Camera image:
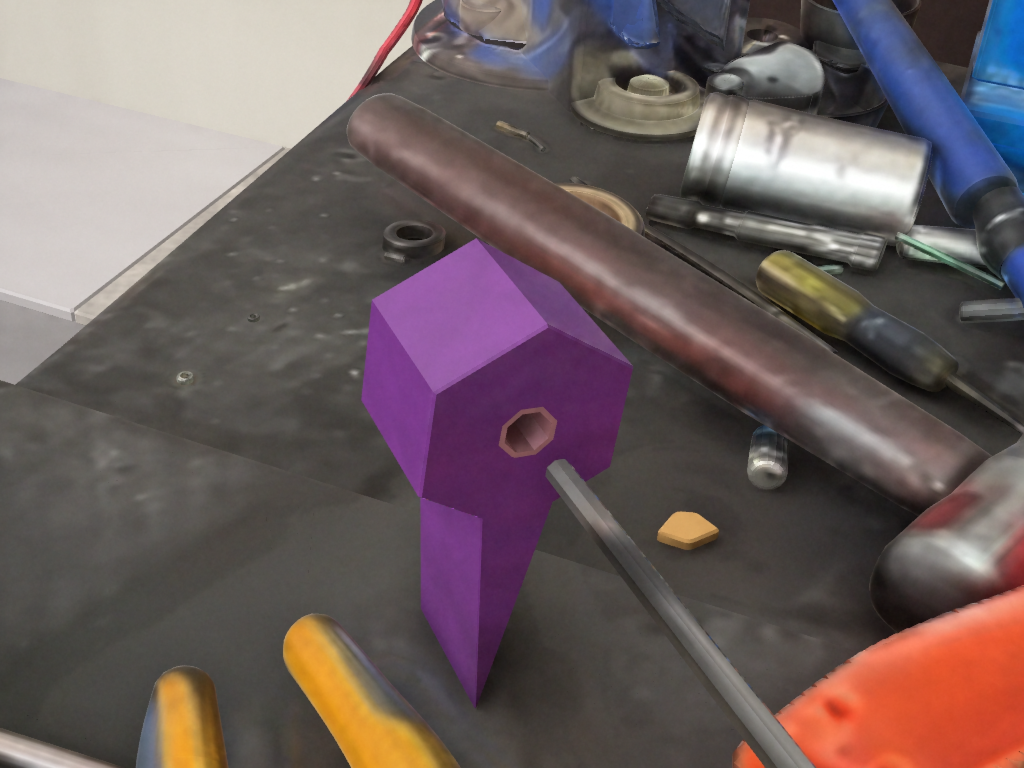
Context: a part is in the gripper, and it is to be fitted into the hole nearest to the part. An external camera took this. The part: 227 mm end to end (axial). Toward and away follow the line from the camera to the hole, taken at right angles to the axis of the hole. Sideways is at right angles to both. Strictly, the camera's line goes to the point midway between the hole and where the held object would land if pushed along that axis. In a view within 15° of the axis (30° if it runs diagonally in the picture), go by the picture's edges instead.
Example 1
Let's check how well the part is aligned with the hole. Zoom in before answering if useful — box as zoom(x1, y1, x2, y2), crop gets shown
zoom(460, 390, 670, 600)
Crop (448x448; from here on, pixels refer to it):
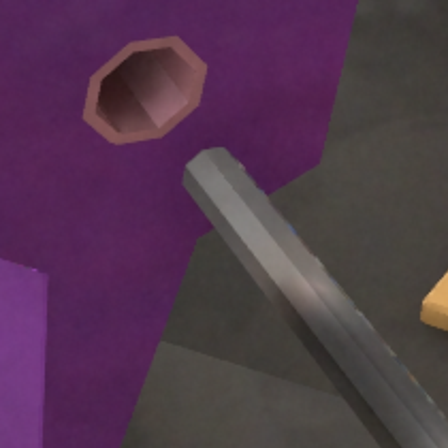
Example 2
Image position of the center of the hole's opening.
(145, 91)
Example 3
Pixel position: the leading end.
(206, 168)
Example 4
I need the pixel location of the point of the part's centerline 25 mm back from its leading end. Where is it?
(351, 350)
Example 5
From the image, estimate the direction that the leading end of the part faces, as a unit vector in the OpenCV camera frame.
[-0.43, -0.53, 0.73]
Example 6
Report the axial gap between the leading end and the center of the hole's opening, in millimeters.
9.5 mm
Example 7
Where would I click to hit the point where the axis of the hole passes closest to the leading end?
(192, 156)
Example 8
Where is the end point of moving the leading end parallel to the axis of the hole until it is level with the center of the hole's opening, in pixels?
(159, 103)
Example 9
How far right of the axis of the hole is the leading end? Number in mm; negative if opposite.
0.4
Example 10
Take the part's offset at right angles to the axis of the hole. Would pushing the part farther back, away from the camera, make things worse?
Yes
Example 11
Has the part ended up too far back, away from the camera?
Yes
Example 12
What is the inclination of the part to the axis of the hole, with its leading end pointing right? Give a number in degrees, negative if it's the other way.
-2
